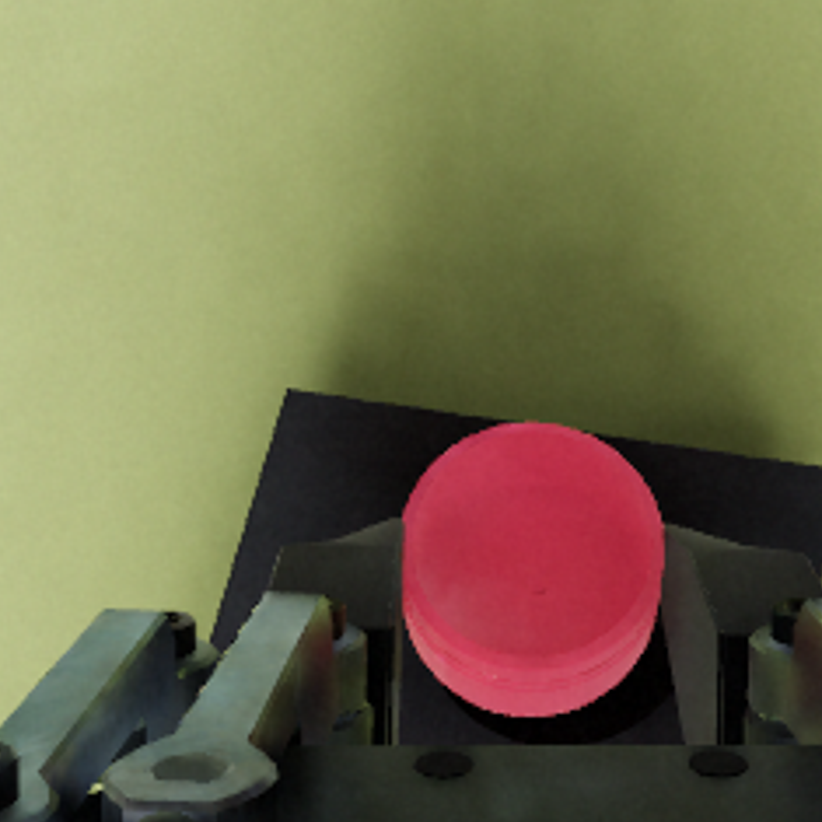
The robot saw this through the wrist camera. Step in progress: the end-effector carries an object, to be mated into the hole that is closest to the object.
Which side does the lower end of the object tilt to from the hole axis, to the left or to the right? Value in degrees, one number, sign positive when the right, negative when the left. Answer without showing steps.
-4

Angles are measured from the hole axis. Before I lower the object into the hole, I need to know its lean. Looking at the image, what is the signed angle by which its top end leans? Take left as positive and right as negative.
-4°

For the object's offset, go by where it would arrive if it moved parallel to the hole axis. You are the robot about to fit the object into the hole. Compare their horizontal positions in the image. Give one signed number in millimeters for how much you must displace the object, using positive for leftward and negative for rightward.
-3.6 mm

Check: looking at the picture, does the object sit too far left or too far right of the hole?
Too far left

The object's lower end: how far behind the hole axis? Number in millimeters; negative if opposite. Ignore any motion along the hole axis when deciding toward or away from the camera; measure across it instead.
0.9

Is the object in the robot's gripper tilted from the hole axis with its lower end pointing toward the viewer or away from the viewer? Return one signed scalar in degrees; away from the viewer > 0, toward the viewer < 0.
1

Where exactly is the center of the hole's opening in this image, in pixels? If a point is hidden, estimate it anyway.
x=559, y=609

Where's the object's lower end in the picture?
x=529, y=599

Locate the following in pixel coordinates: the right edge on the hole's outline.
x=696, y=593

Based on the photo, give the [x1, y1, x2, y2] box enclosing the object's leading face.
[407, 487, 651, 720]

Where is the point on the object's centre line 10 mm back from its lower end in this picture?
x=531, y=567

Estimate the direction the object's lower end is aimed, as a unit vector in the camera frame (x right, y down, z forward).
[-0.02, 0.60, 0.80]

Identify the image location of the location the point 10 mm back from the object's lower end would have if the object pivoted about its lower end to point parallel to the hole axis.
x=525, y=566

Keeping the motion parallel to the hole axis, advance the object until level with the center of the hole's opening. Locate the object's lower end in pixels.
x=530, y=606
